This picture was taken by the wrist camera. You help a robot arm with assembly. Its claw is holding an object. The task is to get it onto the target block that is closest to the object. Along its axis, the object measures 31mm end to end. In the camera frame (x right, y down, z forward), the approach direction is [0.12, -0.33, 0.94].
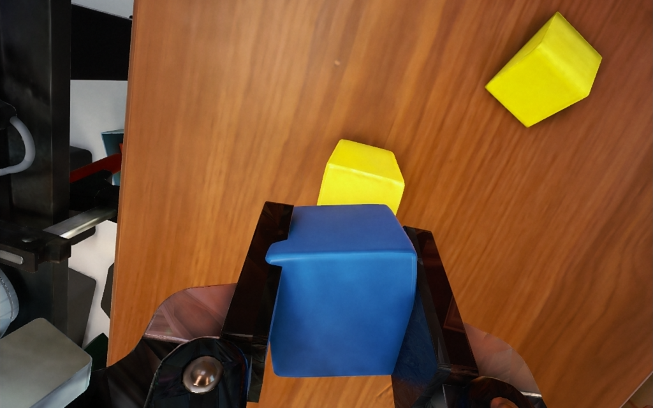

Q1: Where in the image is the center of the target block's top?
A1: (355, 210)

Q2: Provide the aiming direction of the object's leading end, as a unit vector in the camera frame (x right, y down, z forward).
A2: [-0.01, -0.31, 0.95]

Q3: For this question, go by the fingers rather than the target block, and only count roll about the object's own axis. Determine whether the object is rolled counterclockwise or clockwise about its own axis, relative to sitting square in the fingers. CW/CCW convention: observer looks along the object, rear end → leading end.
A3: counterclockwise

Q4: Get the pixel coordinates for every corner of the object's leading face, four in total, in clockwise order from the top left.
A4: (280, 204), (389, 202), (385, 296), (286, 298)

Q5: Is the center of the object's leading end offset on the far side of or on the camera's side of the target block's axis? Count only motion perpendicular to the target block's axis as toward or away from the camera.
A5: far side

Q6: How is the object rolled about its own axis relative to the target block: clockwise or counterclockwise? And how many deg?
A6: 14 degrees counterclockwise

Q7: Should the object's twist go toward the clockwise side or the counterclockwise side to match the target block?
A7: clockwise

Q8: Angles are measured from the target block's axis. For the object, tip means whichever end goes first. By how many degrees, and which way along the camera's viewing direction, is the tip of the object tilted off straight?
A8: 2° away from the camera

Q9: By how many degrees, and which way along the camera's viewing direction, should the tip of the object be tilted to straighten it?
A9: 2° toward the camera

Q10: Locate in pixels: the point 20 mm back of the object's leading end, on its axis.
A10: (338, 291)

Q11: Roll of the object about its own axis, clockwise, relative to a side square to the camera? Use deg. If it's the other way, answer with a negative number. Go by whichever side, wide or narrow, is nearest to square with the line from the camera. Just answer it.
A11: 4

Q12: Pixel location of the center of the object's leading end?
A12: (335, 252)
